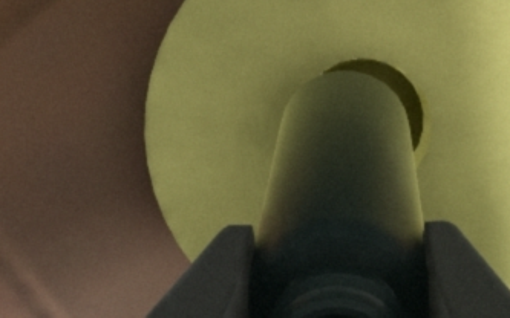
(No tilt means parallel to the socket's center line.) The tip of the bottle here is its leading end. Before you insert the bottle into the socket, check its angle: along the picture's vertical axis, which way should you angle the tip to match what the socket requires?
Down

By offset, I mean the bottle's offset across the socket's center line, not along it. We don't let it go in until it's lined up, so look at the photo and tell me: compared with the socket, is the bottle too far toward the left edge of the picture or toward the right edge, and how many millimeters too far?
Toward the left edge, 3 mm

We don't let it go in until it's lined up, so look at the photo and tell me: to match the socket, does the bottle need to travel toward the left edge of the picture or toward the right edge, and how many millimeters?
Toward the right edge, 3 mm
